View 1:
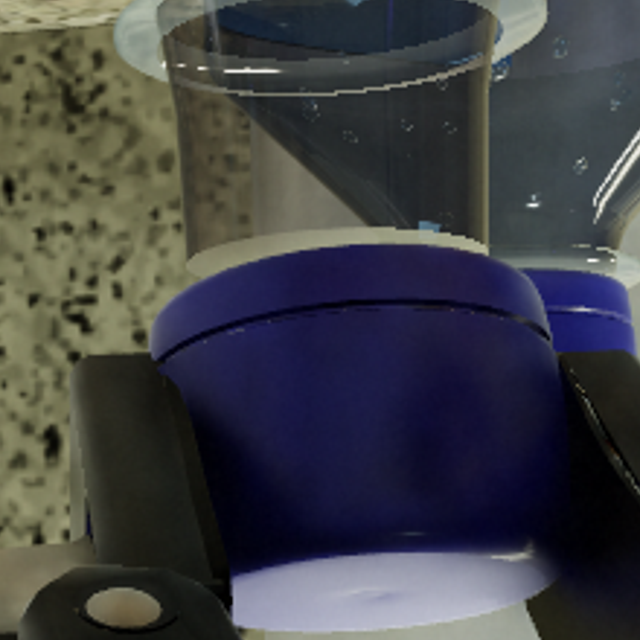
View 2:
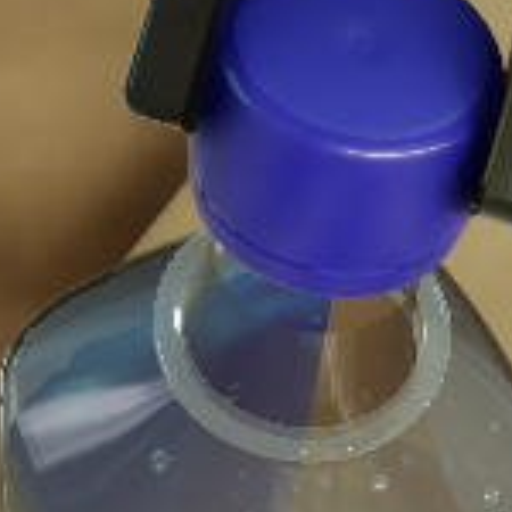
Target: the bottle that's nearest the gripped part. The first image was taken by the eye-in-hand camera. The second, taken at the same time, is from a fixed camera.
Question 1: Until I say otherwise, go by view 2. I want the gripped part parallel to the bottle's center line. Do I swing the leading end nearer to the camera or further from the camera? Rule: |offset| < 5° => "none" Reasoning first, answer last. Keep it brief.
If it were straight, the gripped part would be seen about 33° from end-on
It's seen about 43° from end-on
Its back end leans 43 - 33 = 10° further from the camera, so its leading end points nearer to the camera
=> Further
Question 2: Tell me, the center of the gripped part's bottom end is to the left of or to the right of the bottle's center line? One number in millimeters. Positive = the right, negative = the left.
+0.1
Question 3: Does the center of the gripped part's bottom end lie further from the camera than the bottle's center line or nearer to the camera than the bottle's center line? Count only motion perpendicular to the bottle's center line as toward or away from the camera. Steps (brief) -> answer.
View 2: leading end at (327, 193), bottle at (318, 238)
View 1: leading end at (341, 312), bottle at (335, 261)
Let g be the gap along the axis, d the offset away from view 2's camera, and s the offset to the right in view 2
s ≈ 0.1 mm
In view 2 it looks 4.7 mm out along the axis: 0.53 g + 0.85 d = 4.7
In view 1 it looks 3.9 mm out along the axis: 0.98 g - 0.2 d + 0.01 s = 3.9
Solving: g = 4.5 mm, d = 2.7 mm
=> Further
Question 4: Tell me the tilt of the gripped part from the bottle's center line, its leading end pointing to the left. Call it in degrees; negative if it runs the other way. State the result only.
+2
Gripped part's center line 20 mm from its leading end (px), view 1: (364, 570)
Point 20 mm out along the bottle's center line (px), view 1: (344, 520)
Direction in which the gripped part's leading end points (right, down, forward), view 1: [-0.02, -0.95, 0.31]
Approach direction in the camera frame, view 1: [-0.01, -0.99, 0.14]
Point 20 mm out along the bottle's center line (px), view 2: (337, 130)
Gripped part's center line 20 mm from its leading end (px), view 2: (360, 57)
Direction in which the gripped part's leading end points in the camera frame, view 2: [-0.15, 0.62, 0.77]
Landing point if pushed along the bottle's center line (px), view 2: (323, 216)
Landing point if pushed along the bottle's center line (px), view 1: (339, 254)
